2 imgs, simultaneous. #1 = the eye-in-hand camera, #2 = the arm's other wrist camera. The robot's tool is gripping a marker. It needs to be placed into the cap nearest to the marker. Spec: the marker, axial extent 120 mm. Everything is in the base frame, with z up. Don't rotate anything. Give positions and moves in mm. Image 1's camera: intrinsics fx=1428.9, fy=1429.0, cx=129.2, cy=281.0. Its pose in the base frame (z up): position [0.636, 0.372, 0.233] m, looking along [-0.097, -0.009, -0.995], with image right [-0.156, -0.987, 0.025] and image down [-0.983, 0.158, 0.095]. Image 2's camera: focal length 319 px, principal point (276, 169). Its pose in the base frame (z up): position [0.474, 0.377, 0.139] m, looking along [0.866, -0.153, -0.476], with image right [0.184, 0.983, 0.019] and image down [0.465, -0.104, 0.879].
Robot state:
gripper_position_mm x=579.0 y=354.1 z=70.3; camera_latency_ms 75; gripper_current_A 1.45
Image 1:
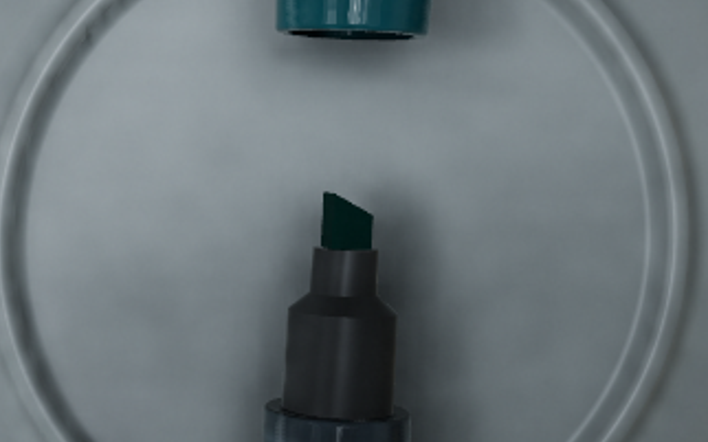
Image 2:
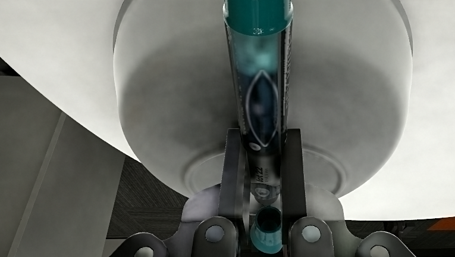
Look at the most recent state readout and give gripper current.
1.45 A
